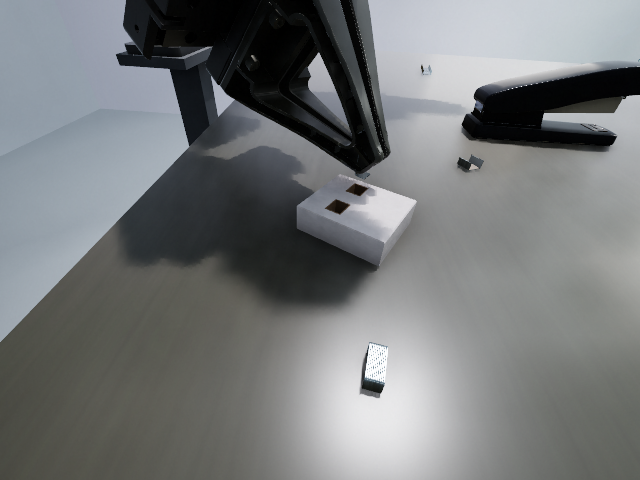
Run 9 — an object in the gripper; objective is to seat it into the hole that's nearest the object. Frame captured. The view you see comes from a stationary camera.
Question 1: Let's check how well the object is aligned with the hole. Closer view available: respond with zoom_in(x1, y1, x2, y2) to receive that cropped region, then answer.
zoom_in(310, 130, 410, 230)
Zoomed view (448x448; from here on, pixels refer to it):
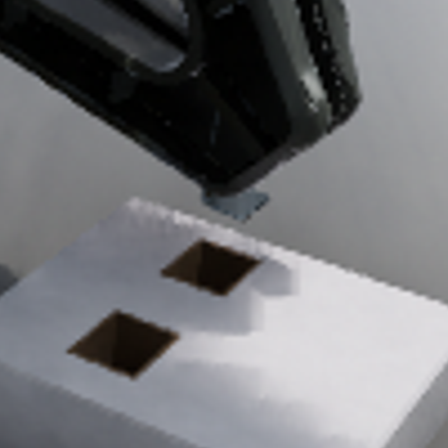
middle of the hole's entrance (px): (211, 266)
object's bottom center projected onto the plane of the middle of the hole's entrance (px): (226, 254)
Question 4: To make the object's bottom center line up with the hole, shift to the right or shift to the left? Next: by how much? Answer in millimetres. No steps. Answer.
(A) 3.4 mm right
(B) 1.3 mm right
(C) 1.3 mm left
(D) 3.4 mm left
C
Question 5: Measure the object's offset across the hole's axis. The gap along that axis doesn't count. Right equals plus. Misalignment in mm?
1.3 mm
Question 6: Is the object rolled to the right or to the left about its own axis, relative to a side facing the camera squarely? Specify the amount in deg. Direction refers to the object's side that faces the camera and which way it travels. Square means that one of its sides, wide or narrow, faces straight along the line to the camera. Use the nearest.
Hard to tell from this view: somewhere between 34 degrees left and 3 degrees left. I'd look again from closer, or from another side.
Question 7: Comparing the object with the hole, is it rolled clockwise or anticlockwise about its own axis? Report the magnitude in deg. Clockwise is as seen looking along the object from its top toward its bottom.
Can't tell exactly from this view: somewhere between 21 degrees clockwise and 11 degrees anticlockwise. A closer look or another angle would help.
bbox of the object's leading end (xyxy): [198, 183, 269, 222]
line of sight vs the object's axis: 65 degrees
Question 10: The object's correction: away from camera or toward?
Toward the camera.
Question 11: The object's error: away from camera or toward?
Away from the camera.
